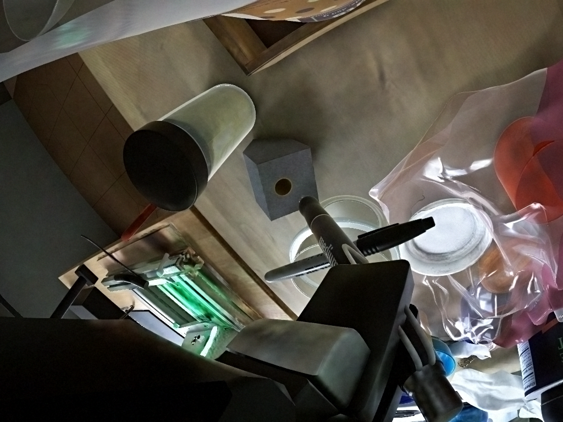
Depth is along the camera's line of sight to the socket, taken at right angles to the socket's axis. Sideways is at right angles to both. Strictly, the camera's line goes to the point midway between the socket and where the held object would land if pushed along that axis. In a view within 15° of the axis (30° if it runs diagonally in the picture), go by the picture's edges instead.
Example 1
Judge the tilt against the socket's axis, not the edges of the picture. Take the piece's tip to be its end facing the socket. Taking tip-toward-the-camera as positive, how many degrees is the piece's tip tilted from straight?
-18 degrees

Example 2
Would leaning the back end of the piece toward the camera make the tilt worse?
Yes

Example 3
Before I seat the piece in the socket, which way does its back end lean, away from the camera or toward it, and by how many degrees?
Toward the camera, by 18 degrees.

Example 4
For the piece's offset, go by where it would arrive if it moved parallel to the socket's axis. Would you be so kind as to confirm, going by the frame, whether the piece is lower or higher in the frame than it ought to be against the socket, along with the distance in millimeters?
Higher, 3.2 mm

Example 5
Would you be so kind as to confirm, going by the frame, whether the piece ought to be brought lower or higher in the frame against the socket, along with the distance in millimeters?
Lower, 3.2 mm

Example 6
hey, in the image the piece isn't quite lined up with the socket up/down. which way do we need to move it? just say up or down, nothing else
down
